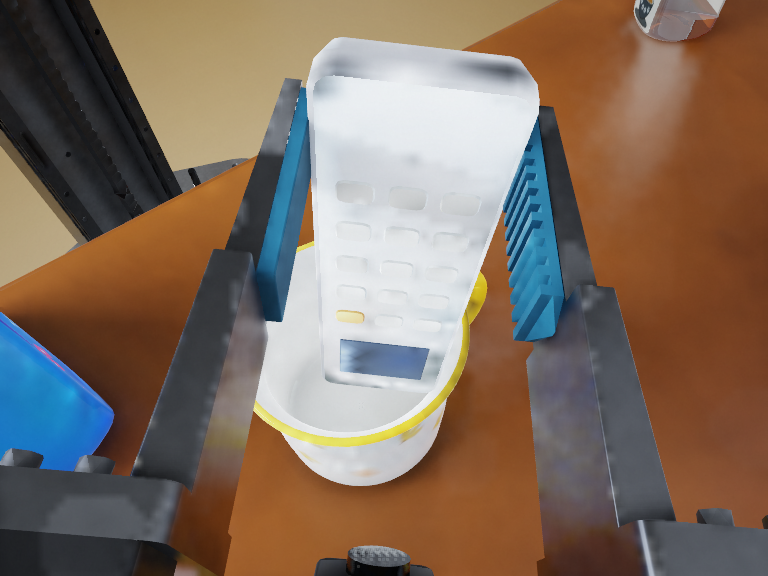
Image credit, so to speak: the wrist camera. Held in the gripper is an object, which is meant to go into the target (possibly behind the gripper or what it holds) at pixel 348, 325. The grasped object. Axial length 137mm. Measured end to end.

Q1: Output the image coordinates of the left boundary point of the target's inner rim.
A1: (234, 343)

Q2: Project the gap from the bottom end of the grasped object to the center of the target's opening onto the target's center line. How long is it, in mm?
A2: 2.2 mm

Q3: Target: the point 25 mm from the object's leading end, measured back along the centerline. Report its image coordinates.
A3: (383, 346)

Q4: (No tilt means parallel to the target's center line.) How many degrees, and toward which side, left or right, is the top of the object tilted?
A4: 6 degrees, right

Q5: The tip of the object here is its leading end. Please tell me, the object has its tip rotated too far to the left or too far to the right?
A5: Too far to the left.

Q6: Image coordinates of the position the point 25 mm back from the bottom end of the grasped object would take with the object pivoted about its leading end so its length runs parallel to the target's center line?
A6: (375, 346)

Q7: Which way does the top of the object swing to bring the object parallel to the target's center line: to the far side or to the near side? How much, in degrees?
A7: 1 degree to the far side

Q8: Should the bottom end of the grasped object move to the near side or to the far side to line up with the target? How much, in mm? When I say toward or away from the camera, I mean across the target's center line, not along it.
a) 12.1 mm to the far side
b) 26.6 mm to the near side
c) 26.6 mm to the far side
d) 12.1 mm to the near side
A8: c

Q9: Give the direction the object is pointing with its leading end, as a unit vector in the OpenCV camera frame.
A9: [-0.07, 0.56, 0.82]

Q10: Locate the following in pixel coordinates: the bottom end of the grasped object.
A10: (379, 376)

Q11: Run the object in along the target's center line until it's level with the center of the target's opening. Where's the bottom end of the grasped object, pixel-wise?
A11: (379, 378)
